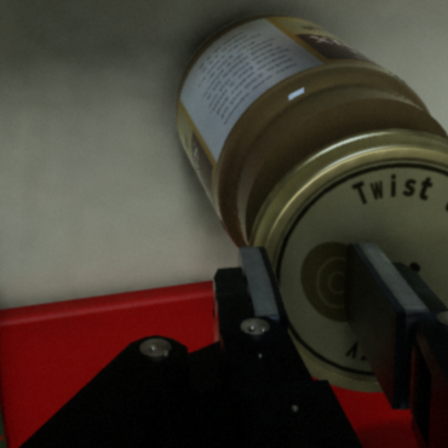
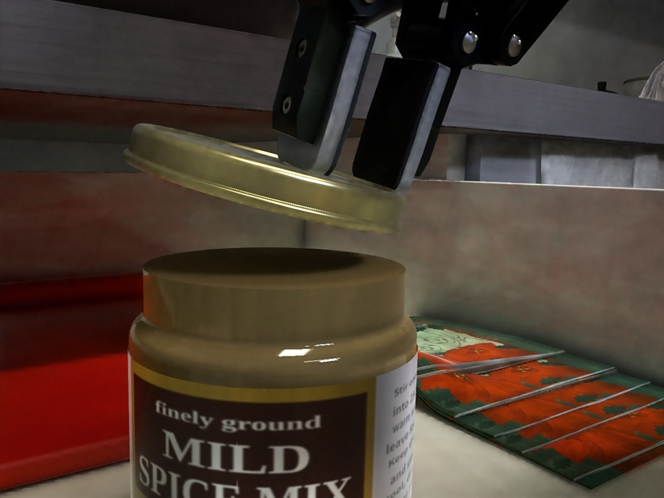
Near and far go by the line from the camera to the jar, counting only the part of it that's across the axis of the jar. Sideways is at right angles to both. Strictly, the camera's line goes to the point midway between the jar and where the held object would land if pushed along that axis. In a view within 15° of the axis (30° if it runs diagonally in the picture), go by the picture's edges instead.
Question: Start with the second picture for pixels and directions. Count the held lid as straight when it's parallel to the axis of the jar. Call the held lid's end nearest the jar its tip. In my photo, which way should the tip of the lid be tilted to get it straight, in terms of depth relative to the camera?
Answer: Toward the camera
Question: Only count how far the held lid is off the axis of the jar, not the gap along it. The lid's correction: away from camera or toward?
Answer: Toward the camera.
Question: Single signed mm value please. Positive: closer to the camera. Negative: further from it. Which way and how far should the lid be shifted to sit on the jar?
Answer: 5.7
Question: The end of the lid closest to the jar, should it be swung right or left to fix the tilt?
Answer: It should be swung right.
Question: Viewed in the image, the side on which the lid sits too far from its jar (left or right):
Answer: Left
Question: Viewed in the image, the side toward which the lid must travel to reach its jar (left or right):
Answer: Right
